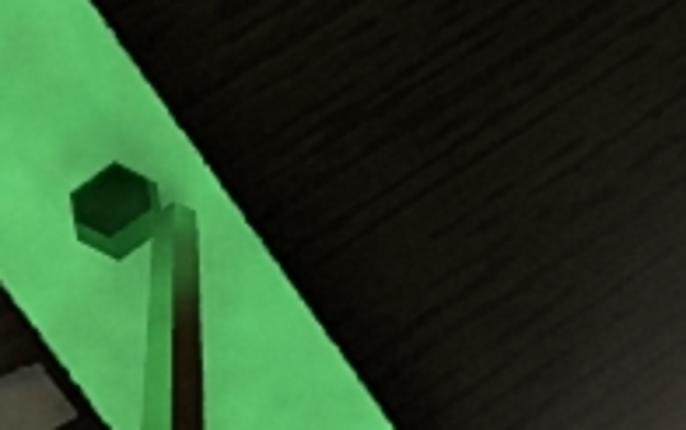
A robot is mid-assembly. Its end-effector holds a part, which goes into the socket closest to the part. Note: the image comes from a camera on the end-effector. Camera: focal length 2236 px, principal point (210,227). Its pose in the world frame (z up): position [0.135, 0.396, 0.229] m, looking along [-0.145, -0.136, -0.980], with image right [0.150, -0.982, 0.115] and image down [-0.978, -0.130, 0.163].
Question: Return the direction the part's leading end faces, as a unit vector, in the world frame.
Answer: [0.03, -0.06, -1.00]

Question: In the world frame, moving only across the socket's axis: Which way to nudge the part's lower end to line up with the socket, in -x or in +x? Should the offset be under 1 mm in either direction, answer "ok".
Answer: ok

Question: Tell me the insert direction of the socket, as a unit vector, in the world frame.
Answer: [0.00, 0.00, -1.00]

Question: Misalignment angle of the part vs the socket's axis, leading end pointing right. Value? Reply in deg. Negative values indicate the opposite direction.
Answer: 4

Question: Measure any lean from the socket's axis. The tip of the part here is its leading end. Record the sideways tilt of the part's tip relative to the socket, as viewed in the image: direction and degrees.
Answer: Right, 4°

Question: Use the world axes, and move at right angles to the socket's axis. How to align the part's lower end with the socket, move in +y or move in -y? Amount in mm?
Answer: 6 mm +y

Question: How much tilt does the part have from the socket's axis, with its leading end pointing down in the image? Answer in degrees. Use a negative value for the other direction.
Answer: -1

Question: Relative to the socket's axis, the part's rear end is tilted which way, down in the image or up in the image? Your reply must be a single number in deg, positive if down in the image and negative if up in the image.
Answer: 1

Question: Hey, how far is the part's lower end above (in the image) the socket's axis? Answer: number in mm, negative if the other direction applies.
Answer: -1

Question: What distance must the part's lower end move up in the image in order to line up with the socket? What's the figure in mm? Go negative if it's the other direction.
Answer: 1

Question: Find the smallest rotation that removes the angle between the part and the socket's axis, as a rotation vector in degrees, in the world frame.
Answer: [3, 2, 0]
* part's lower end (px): (175,223)
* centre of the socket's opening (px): (116,211)
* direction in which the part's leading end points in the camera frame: [-0.05, -0.18, 0.98]

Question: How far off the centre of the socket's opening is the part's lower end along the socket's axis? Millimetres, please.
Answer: Can't tell exactly when looking along the axis: roughly 0 to 8 mm. A look from the side would settle it.
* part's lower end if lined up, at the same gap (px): (117,212)
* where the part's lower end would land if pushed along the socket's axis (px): (175,222)
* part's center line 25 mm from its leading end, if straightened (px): (205,272)
